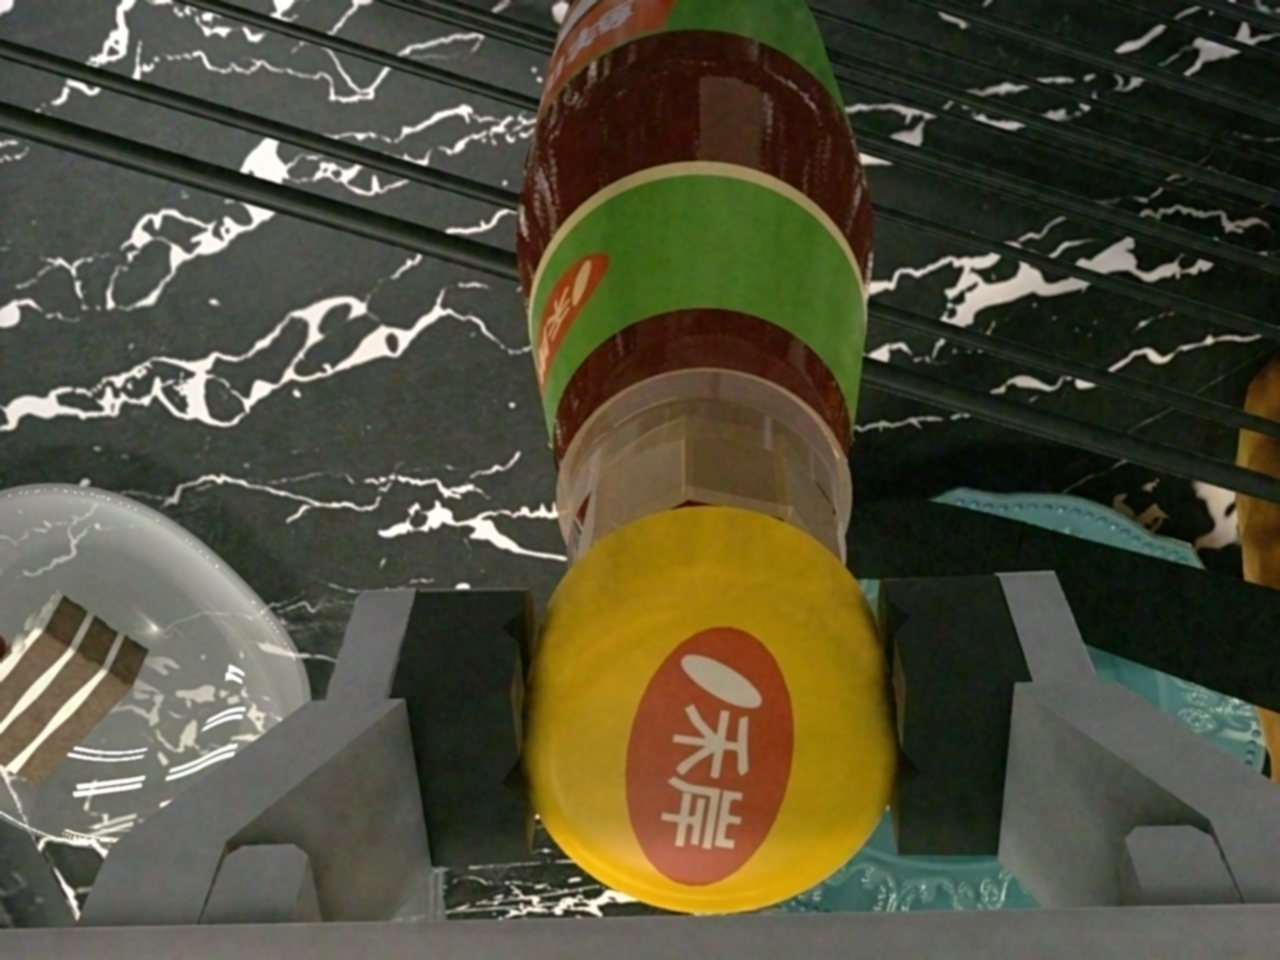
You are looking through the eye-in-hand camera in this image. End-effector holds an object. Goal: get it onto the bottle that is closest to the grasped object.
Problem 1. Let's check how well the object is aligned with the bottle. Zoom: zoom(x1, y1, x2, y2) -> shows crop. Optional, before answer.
zoom(360, 360, 960, 960)
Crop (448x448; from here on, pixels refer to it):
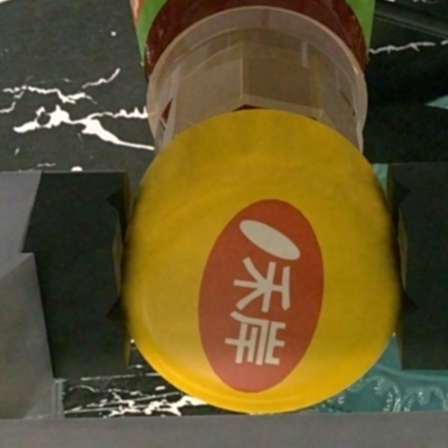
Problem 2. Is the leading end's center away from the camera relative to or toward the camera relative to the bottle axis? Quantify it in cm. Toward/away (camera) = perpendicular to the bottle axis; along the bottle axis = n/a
Away, 0.20 cm
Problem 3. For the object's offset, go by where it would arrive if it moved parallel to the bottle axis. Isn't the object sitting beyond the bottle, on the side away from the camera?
Yes
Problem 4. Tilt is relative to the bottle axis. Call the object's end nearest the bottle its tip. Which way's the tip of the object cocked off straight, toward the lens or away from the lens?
Away
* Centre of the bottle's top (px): (259, 181)
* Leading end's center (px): (259, 230)
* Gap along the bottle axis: 0.73 cm
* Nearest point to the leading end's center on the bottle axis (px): (260, 216)
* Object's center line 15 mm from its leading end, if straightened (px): (262, 313)
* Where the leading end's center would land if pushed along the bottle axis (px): (258, 194)
